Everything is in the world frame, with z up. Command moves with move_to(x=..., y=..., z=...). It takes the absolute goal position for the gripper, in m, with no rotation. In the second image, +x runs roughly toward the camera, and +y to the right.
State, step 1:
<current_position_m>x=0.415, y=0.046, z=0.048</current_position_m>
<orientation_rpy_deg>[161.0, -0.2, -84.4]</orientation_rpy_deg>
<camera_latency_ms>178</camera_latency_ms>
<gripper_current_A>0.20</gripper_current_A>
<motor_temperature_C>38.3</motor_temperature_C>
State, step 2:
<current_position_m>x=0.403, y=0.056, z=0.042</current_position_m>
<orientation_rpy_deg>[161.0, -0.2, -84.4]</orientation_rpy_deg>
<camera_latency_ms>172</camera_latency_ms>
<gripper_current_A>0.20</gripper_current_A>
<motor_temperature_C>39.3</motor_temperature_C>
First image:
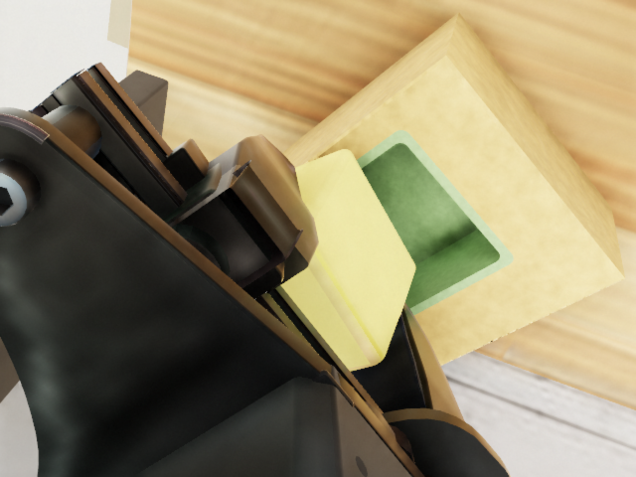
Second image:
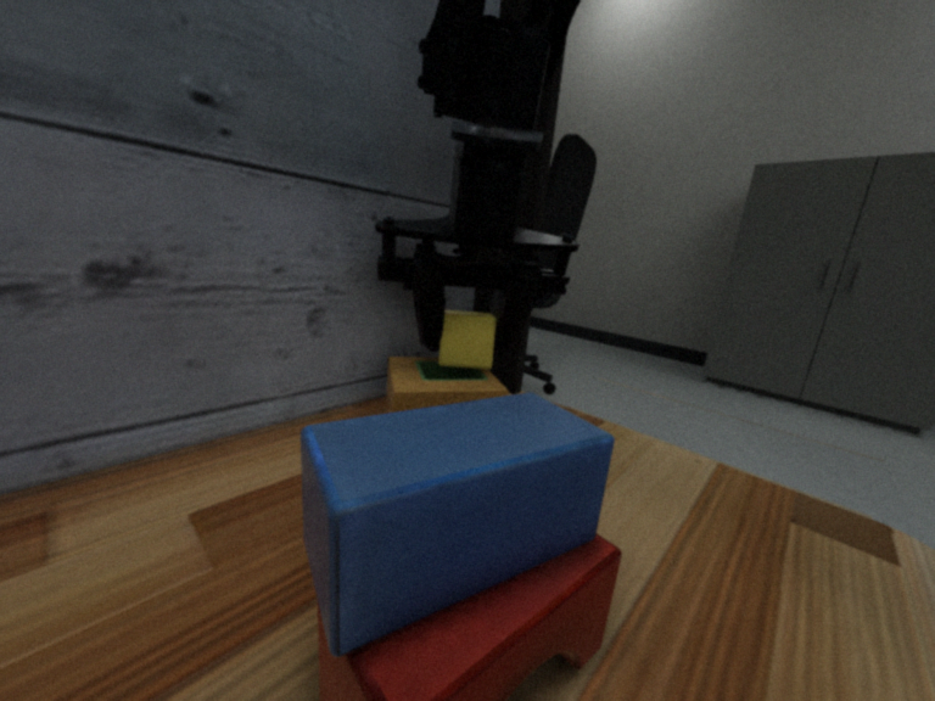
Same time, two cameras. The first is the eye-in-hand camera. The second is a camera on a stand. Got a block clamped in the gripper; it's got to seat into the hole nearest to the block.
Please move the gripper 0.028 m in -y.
move_to(x=0.403, y=0.028, z=0.042)
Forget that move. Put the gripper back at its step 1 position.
move_to(x=0.415, y=0.046, z=0.048)
